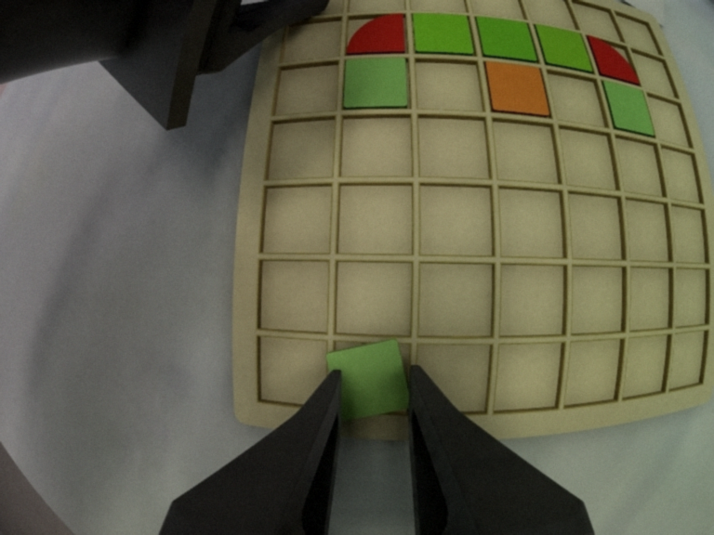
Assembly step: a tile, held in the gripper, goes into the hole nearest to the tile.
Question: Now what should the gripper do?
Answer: Turn the tile 15° clockwise, as seen from its rear end. Then push it straight in.
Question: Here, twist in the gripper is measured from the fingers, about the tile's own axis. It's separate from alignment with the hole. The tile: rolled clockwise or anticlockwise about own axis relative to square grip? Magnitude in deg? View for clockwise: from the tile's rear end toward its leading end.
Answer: anticlockwise, 14°
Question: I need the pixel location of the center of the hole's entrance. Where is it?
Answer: (370, 378)
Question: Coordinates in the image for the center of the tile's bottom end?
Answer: (369, 378)
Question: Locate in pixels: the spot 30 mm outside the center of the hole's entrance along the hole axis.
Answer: (361, 406)
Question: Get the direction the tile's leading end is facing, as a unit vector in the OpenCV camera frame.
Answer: [0.11, 0.09, 0.99]
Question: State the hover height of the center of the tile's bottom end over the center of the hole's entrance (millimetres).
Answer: 0.9 mm
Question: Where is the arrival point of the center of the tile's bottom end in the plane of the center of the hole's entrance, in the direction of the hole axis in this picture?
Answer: (369, 378)
